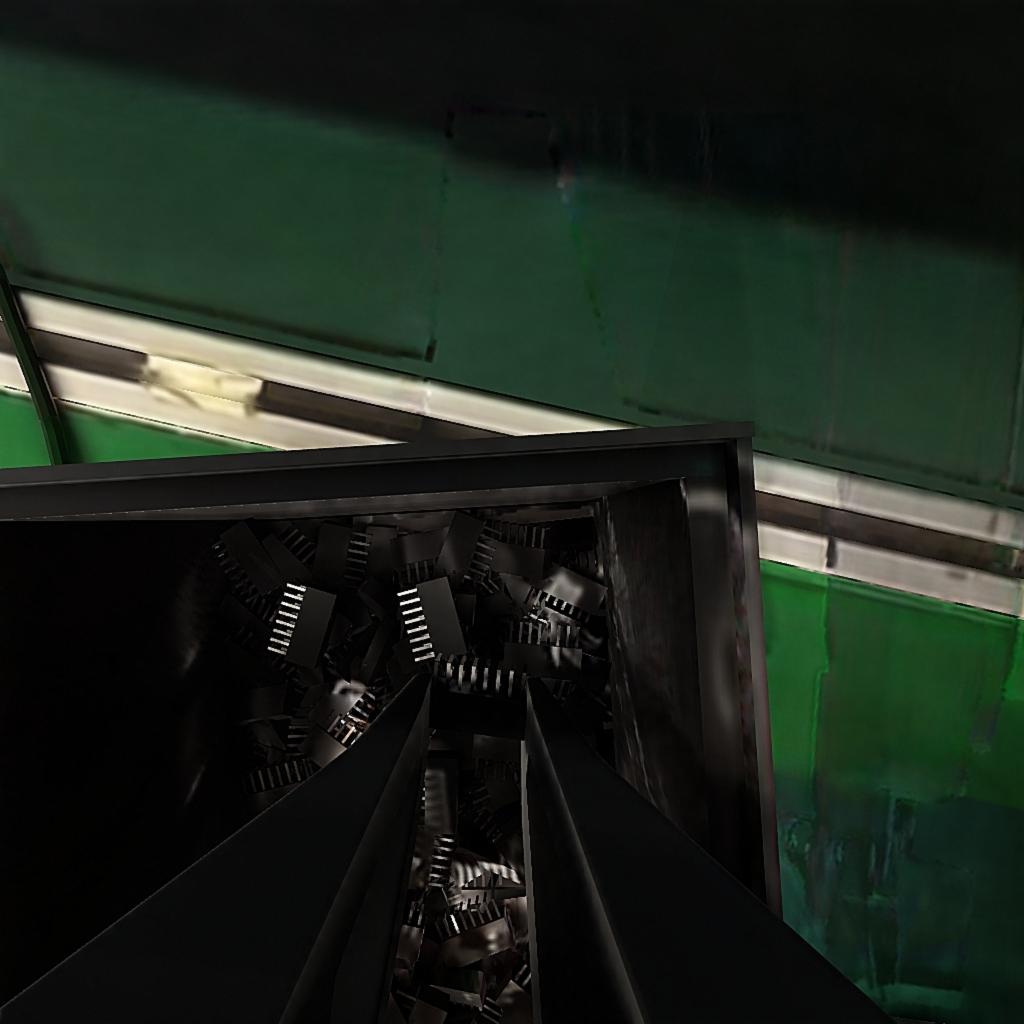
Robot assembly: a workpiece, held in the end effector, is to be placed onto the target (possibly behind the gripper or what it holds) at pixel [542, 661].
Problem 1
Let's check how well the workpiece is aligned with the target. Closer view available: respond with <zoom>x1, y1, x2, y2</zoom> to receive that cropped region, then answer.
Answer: <zoom>290, 460, 630, 800</zoom>
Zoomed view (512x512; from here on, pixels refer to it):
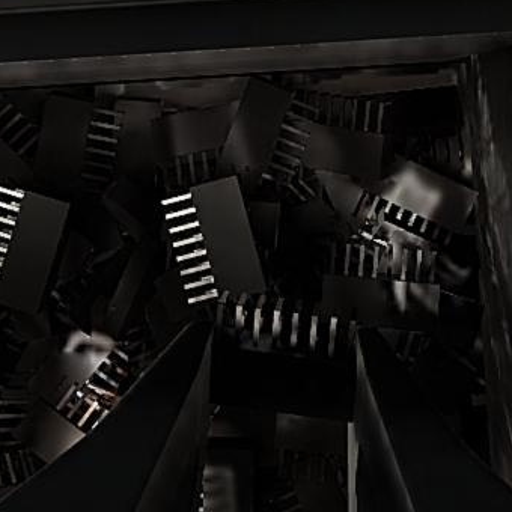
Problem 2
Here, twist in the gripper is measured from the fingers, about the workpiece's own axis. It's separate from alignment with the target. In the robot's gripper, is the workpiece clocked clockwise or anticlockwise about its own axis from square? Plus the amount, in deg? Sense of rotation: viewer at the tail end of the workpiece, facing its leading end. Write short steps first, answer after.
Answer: Across its leading end, its midline runs from (214, 336) to (360, 355)
Square in the fingers, that would run from (213, 337) to (360, 353)
So it's rolled about 1° clockwise
Final answer: 1° clockwise
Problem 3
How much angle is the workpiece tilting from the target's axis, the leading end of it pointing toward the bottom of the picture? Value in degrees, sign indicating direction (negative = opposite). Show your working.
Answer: Leading end at (286, 345)
10 mm back along its center line: (274, 385)
If it were straight, that would be at (280, 371)
The difference has a component of 14.2 px toward the bottom of the picture
At about 7.95 px/mm, that's 14.2 / 7.95 = 1.8 mm
Its tail end leans asin(1.8 / 10) = 10° that way, so its leading end points toward the top of the picture
Final answer: -10
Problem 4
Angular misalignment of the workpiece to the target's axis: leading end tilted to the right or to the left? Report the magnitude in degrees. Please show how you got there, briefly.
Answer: Leading end at (286, 345)
10 mm back along its center line: (274, 385)
If it were straight, that would be at (280, 371)
The difference has a component of 5.5 px to the left
At about 7.91 px/mm, that's 5.5 / 7.91 = 0.7 mm
Its tail end leans asin(0.7 / 10) = 4° that way, so its leading end points to the right
Final answer: 4° right
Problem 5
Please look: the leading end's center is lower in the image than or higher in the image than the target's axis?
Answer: Higher
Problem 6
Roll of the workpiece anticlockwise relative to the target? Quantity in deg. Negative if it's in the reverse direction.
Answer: -1
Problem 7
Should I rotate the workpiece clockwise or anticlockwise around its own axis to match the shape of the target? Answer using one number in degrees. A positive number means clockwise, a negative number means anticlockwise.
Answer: -1
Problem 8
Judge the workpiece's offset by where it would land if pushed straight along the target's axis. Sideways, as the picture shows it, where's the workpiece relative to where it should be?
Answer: Too far left
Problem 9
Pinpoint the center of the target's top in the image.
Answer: (379, 303)
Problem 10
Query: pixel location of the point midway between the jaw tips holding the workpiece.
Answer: (282, 359)
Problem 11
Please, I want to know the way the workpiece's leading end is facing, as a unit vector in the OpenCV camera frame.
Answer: [0.09, -0.17, 0.98]
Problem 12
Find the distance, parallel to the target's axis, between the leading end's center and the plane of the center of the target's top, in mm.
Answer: 29.8 mm
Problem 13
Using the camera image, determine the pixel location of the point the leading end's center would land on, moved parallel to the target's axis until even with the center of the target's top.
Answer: (300, 290)
